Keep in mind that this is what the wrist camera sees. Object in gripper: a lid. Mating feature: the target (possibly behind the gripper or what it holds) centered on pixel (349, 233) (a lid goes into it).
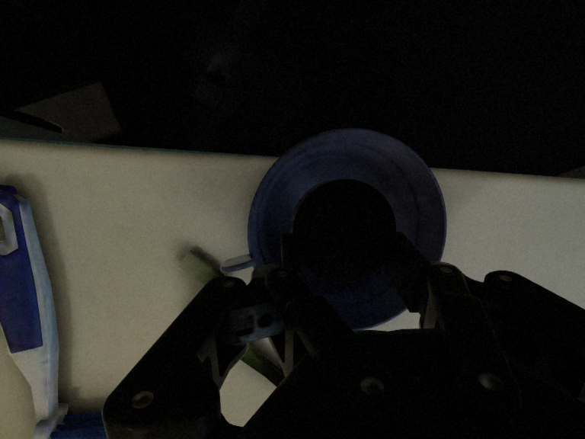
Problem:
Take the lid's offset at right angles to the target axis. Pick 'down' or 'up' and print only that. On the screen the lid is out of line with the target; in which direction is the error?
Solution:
up

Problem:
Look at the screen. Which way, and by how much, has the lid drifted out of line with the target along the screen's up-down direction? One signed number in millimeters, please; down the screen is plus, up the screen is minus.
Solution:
-3.7 mm

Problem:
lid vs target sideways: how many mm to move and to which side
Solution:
6.4 mm, right

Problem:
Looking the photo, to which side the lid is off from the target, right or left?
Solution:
Left

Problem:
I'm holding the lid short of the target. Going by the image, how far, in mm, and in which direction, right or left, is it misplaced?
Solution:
6.4 mm, left
